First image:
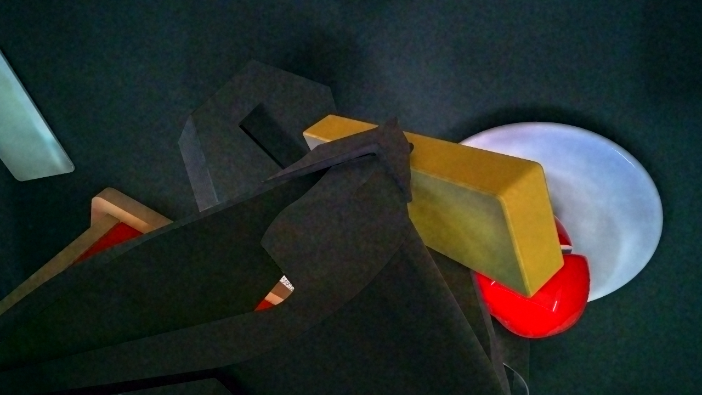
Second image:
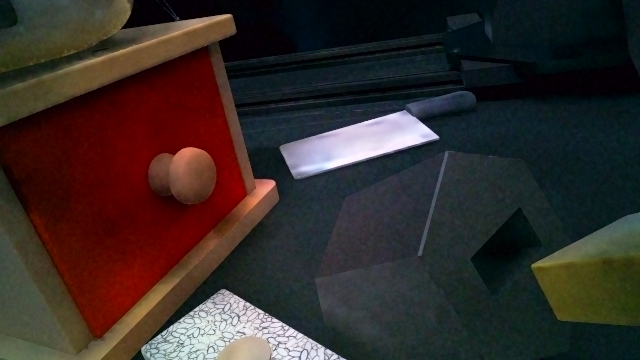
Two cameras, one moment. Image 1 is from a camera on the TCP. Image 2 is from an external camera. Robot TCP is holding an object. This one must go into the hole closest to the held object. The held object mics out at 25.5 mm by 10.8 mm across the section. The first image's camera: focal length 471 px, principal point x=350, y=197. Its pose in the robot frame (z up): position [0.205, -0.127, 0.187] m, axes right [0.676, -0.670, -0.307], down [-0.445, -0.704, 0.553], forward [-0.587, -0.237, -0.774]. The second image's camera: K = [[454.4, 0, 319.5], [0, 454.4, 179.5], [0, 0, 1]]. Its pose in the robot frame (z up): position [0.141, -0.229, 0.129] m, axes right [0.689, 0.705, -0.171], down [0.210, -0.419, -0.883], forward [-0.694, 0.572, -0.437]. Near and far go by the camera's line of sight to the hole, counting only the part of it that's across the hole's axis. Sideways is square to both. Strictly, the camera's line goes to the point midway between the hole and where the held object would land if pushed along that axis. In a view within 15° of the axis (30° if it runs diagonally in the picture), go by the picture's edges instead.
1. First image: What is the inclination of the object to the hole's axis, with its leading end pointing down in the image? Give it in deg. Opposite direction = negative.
-21
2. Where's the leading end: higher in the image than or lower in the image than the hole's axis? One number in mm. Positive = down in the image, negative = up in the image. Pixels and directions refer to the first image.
14
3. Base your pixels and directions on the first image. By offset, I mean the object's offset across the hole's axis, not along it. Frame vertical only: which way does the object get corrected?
Toward the top
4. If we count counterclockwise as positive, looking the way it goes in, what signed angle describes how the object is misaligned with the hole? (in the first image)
-11°
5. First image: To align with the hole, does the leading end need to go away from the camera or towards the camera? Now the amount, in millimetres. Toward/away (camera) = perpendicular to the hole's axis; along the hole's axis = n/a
towards, 3 mm
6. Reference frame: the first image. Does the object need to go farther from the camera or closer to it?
Closer to the camera, by 3 mm.
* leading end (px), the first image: x=332, y=157
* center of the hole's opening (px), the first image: x=277, y=140
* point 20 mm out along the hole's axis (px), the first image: x=294, y=128
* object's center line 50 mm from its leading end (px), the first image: x=439, y=198
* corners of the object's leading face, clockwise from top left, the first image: x=300, y=131, x=329, y=113, x=360, y=180, x=334, y=198
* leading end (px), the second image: x=592, y=265
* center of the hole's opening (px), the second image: x=508, y=251
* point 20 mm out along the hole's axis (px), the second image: x=584, y=237
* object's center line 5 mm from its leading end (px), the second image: x=612, y=263
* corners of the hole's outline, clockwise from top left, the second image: x=519, y=206, x=543, y=245, x=496, y=303, x=469, y=259
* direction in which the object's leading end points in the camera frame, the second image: [-0.15, 0.25, 0.96]
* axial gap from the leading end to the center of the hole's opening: 27 mm
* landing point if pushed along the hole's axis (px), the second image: x=480, y=280
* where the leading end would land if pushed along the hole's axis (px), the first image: x=303, y=169
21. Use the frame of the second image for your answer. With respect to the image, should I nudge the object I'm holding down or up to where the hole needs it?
up
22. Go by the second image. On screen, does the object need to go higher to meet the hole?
Yes
